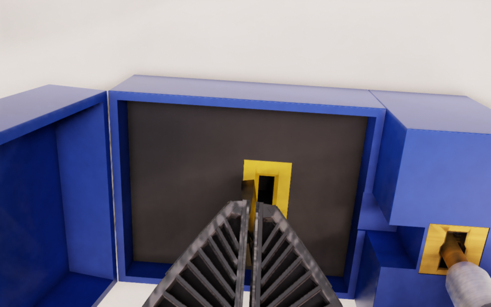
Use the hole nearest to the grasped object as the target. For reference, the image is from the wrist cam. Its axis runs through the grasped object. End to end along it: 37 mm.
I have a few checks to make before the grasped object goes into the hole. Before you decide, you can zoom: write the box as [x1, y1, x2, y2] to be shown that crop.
[150, 110, 320, 280]
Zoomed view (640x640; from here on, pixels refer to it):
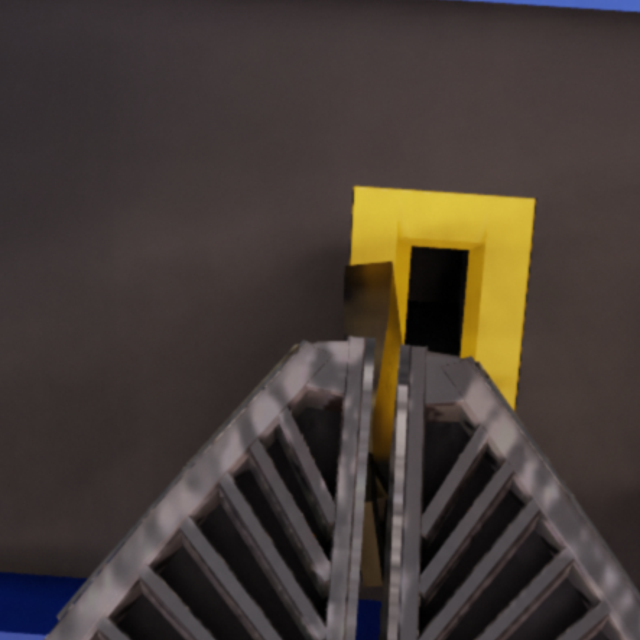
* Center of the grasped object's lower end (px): (375, 319)
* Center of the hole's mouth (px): (435, 312)
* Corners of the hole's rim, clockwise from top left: (402, 242), (479, 248), (467, 379), (392, 374)
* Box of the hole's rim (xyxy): [392, 242, 479, 379]
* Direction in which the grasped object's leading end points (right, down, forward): [0.02, -0.34, 0.94]
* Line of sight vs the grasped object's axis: 25°
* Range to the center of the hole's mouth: 16.8 cm
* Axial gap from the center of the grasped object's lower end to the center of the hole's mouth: 13 mm
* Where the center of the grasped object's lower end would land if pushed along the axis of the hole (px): (380, 264)
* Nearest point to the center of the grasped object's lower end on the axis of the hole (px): (434, 370)

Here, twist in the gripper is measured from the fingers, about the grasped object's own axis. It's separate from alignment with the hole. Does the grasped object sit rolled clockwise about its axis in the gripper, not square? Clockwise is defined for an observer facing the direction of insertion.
No

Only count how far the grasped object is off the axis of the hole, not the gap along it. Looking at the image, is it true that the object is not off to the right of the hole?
Yes

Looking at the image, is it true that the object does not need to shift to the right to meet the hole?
No

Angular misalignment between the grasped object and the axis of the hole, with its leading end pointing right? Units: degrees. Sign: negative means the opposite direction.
-1

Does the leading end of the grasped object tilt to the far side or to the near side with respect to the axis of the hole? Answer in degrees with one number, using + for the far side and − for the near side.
0

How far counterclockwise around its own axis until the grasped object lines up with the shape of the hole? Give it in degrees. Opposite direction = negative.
-10

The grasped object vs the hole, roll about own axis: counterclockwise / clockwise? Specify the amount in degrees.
Counterclockwise, 10°

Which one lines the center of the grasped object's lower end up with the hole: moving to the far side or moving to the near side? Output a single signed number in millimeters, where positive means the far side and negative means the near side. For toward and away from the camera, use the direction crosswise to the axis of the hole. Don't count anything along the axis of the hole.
5

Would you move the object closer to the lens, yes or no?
No
